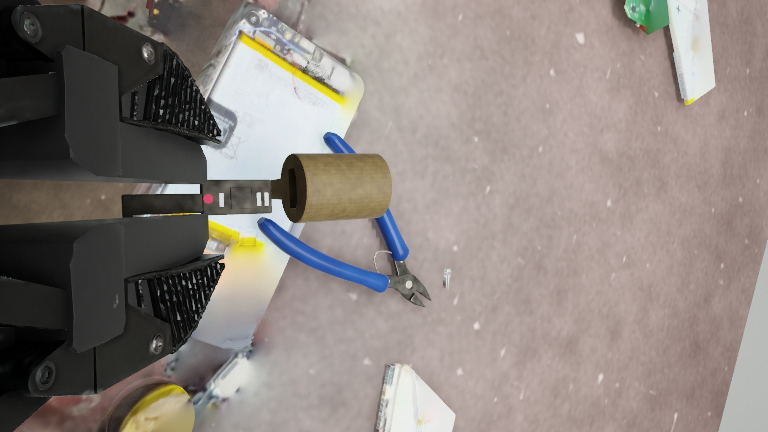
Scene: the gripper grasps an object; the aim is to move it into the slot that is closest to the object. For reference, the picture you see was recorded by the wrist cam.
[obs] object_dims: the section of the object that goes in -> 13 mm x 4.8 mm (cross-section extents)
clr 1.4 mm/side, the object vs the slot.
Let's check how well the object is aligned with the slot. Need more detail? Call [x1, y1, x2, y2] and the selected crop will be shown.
[150, 80, 350, 280]
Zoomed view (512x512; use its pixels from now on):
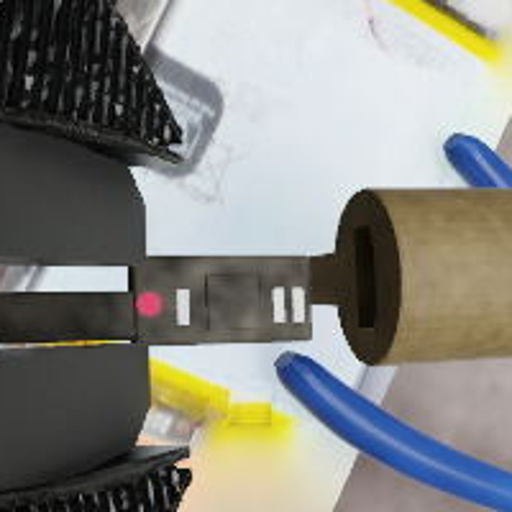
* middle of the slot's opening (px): [365, 277]
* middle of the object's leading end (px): [307, 298]
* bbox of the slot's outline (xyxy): [354, 226, 376, 329]

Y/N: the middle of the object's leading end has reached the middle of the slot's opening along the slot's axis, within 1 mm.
no
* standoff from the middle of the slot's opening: 9 mm
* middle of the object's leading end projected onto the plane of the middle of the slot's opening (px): [362, 296]
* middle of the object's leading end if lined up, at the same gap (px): [311, 279]
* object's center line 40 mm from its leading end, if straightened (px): [26, 309]

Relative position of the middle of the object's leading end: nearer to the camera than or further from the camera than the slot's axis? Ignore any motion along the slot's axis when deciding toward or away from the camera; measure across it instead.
further

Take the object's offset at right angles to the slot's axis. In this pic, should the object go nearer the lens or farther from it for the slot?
Nearer

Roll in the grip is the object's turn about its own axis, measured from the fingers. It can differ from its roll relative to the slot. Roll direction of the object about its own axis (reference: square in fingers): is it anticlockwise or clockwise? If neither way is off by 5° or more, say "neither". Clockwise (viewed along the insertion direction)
neither

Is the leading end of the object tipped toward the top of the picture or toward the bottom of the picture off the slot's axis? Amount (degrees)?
down, 1.3°
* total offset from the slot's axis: 3 mm
